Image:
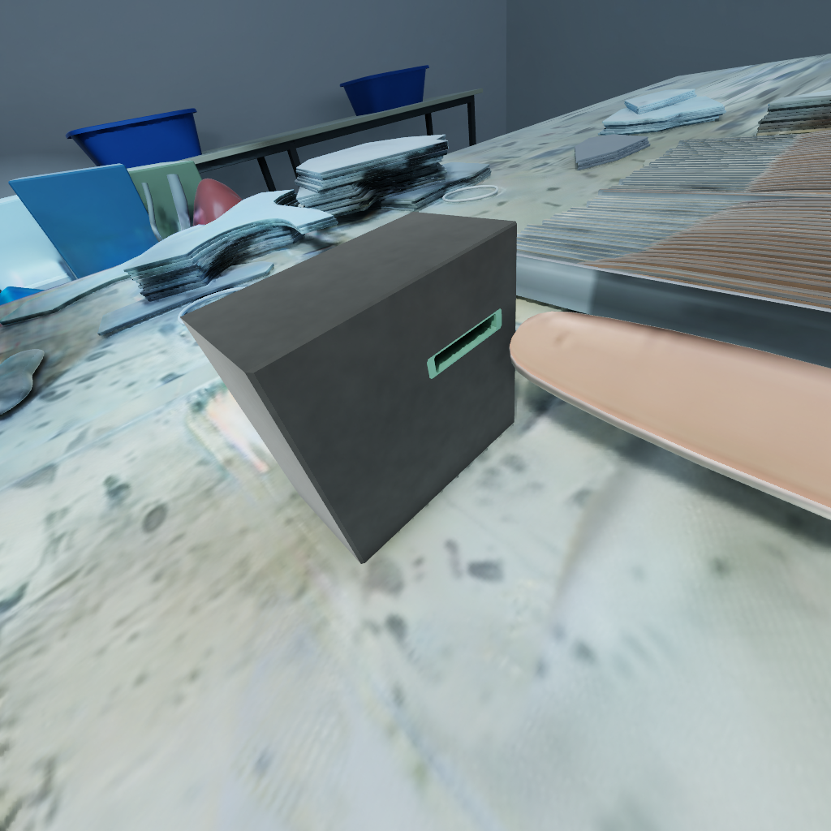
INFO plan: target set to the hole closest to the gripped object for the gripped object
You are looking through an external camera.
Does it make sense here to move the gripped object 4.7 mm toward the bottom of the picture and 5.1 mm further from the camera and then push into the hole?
No. That move goes the wrong way. Swing the gripped object's tail end 6.5° nearer to the camera, pivoting on its leading end. Turn it 21.7° clockwise, as seen from its tail end. Shift the gripped object 4.7 mm toward the bottom of the picture and 5.1 mm nearer to the camera. Then guide it straight in.
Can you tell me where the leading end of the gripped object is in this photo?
(517, 335)
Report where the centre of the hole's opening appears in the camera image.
(467, 342)
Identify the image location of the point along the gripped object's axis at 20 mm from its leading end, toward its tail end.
(613, 367)
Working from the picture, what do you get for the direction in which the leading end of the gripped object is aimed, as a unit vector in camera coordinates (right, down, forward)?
[-0.75, -0.41, 0.52]
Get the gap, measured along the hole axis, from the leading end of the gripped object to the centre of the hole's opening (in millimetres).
8.1
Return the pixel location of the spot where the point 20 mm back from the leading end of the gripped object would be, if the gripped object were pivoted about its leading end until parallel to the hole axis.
(610, 365)
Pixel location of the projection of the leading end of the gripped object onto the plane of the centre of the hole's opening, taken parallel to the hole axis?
(487, 326)
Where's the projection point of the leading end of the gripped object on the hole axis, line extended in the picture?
(497, 353)
